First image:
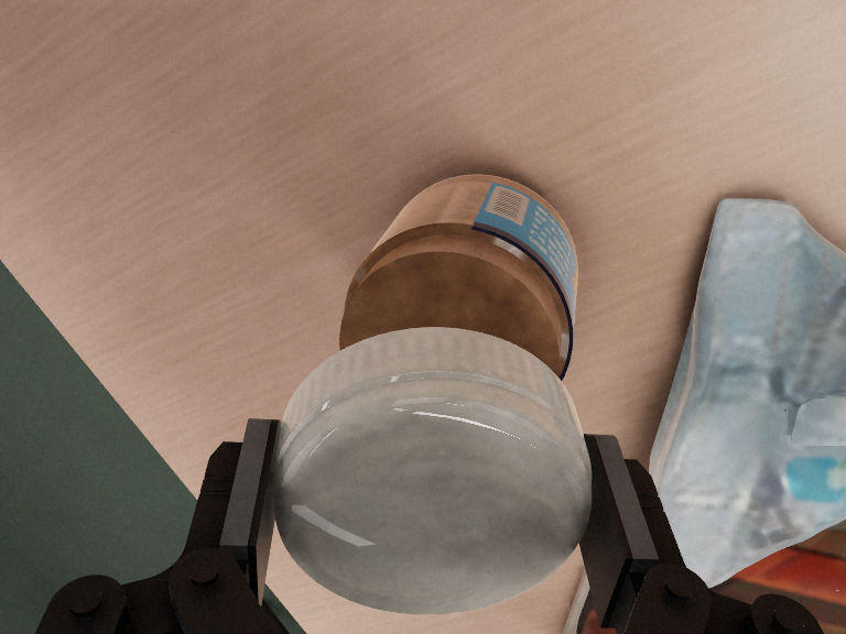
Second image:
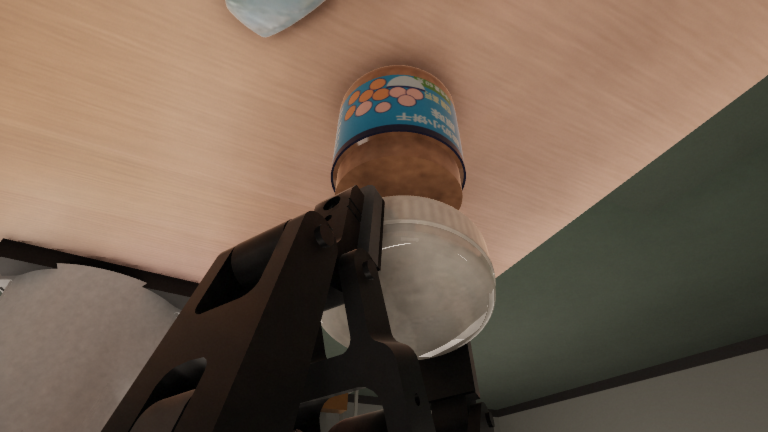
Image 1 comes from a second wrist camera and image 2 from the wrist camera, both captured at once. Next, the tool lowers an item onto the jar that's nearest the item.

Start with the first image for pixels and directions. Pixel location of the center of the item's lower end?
(430, 445)
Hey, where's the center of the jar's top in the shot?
(446, 355)
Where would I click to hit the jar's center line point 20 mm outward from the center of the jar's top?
(432, 393)
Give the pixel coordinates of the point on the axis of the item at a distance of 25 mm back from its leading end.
(434, 530)
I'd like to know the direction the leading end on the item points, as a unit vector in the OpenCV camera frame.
[-0.03, -0.58, 0.82]
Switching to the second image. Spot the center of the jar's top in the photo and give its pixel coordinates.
(398, 202)
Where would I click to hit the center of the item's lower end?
(401, 265)
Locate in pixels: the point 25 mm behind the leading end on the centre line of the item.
(403, 313)
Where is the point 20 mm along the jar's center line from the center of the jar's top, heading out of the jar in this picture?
(398, 236)
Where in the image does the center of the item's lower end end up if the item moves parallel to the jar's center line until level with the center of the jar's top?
(400, 196)
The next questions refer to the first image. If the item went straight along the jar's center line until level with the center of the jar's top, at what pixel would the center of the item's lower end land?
(457, 367)
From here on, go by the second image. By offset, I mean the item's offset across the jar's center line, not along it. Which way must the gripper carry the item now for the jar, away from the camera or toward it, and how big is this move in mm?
Away from the camera, 4.4 mm.
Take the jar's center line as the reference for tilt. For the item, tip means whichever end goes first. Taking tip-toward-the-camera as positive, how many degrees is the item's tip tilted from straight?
-16 degrees
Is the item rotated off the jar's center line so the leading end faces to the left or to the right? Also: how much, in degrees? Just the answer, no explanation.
0°
